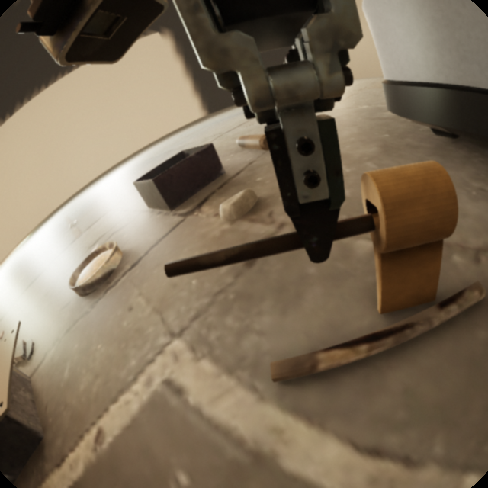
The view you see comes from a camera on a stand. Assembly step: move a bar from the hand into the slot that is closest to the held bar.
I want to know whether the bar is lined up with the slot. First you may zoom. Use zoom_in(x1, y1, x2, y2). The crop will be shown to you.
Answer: zoom_in(220, 150, 420, 350)
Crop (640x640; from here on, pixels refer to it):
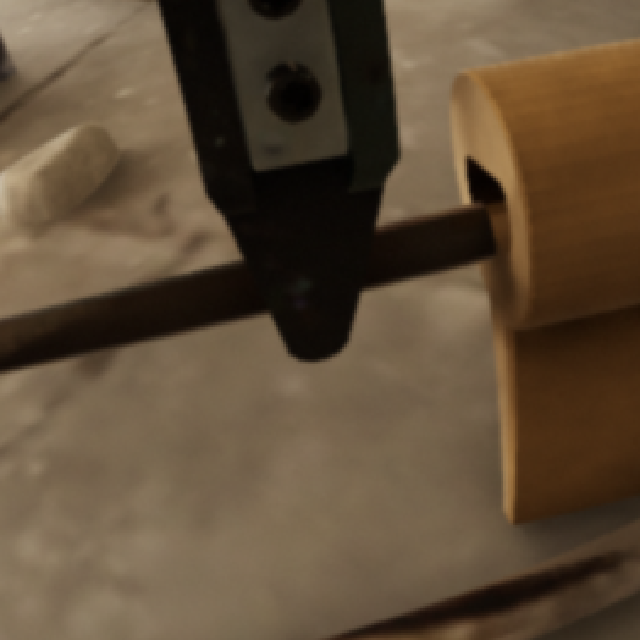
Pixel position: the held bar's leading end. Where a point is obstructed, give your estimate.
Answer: (473, 231)
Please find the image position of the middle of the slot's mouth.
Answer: (487, 201)
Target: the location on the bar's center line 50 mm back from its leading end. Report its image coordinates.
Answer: (143, 311)
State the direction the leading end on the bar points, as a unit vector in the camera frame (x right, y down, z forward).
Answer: [0.94, -0.23, -0.26]
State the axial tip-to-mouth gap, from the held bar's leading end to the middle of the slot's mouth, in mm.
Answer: 2.3 mm
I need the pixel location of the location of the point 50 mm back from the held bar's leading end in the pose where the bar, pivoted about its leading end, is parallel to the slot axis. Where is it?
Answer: (146, 299)
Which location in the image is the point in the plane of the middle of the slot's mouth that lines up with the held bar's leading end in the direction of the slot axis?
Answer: (488, 228)
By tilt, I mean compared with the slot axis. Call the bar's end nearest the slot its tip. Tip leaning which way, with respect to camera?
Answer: Away from the camera.
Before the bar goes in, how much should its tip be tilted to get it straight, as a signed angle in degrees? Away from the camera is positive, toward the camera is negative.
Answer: -5°
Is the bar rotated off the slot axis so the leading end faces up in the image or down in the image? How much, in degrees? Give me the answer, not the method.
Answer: up, 2 degrees
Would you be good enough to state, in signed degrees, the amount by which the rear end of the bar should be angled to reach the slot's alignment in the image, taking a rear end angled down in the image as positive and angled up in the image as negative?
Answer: -2°
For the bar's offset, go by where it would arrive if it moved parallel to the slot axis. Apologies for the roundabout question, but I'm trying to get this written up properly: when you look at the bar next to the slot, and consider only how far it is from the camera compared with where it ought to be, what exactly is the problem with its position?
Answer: It's too far from the camera
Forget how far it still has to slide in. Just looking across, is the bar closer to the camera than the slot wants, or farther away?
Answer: farther away
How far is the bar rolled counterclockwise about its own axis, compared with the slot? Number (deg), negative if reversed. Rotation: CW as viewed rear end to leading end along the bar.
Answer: 19
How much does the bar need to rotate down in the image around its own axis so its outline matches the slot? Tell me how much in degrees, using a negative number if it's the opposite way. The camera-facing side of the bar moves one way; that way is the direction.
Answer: 19
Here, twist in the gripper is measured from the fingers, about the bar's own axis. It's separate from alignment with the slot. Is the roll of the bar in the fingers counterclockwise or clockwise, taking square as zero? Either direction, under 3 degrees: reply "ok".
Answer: counterclockwise
